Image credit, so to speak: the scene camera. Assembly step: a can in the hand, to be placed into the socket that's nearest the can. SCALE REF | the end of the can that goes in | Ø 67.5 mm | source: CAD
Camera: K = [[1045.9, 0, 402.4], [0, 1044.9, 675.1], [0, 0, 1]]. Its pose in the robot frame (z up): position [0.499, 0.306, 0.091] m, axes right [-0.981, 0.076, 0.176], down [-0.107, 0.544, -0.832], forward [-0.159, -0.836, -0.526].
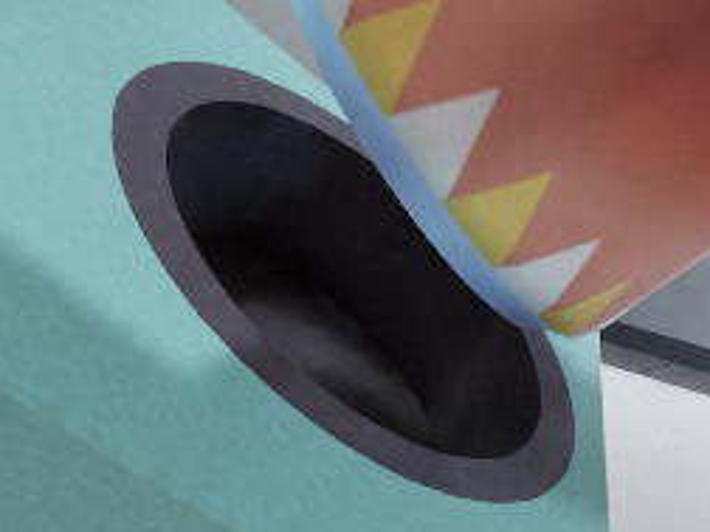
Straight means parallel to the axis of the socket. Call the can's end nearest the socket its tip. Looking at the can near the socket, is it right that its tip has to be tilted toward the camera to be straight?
No

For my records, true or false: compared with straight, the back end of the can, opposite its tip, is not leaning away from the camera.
False

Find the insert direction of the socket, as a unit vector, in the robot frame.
[0.44, -0.30, -0.85]

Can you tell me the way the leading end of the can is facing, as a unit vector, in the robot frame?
[0.65, -0.18, -0.74]

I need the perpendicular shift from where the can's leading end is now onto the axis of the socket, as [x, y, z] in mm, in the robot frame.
[-4.6, 0.2, -2.5]

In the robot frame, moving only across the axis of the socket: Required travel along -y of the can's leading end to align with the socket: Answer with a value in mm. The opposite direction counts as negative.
0

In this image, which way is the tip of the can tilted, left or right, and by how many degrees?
Left, 13 degrees

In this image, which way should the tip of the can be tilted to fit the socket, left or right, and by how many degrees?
Right, 13 degrees

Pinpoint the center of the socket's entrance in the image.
[373, 275]

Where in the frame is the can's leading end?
[419, 157]

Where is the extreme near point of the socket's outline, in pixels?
[302, 372]

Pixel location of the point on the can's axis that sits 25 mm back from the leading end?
[572, 29]

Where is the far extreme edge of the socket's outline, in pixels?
[425, 205]

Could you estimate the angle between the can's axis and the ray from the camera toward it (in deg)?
80°

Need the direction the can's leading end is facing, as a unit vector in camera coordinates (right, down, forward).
[-0.78, 0.45, 0.43]

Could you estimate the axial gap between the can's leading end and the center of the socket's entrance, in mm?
18 mm

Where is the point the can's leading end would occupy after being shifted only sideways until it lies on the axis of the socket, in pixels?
[448, 182]

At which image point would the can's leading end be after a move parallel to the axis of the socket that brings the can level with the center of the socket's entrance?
[346, 253]

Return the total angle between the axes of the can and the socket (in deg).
16°
